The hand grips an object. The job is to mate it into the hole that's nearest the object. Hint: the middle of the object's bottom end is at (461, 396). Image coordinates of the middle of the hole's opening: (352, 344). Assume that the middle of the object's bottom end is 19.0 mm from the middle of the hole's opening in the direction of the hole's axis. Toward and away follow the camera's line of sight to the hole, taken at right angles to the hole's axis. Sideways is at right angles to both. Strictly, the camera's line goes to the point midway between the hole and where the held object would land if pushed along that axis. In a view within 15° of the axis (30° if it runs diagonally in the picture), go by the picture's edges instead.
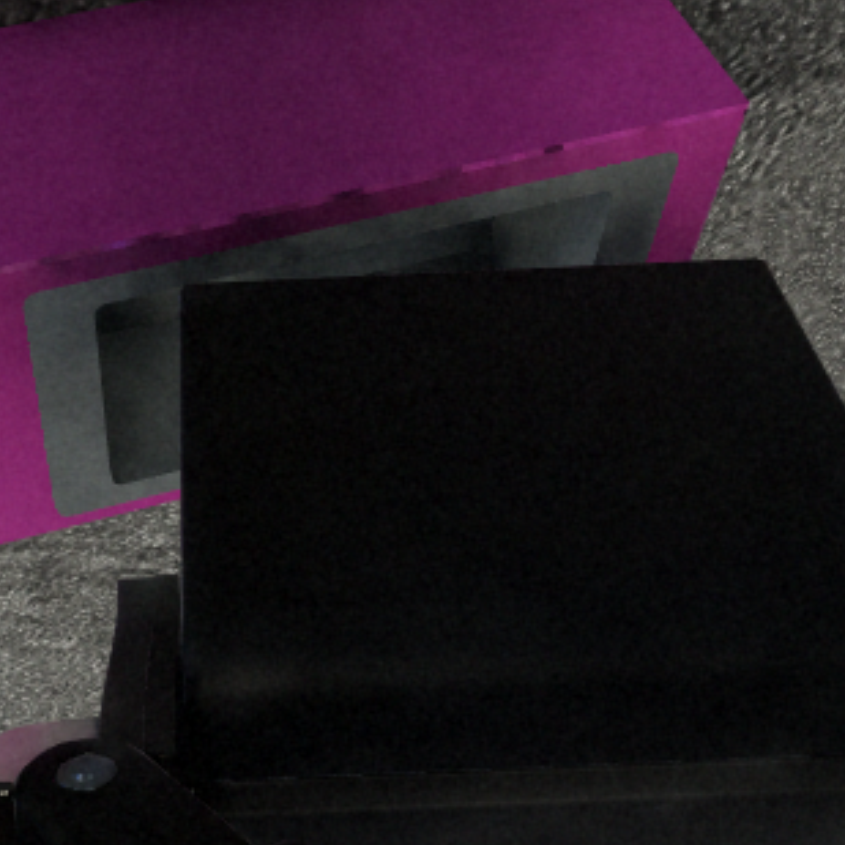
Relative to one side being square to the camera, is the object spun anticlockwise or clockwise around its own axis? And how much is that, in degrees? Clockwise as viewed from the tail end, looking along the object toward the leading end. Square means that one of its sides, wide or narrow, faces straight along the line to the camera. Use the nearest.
Clockwise, 15°
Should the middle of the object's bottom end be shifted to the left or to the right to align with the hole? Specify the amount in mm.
Left, 10.0 mm
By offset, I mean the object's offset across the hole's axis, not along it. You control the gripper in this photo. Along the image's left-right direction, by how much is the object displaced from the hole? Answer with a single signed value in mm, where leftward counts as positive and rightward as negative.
-10.0 mm
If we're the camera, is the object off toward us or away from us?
toward us
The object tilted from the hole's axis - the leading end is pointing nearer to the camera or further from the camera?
Further
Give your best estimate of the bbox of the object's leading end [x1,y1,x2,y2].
[177, 254, 770, 520]
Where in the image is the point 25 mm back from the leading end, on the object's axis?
(496, 534)
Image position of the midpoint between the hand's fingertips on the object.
(497, 603)
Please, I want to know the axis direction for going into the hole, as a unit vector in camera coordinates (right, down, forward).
[-0.28, -0.75, 0.59]
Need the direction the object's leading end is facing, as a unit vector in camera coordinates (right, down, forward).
[-0.02, -0.62, 0.78]
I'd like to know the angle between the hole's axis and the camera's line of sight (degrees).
55°
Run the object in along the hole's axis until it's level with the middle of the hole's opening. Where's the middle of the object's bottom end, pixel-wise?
(407, 289)
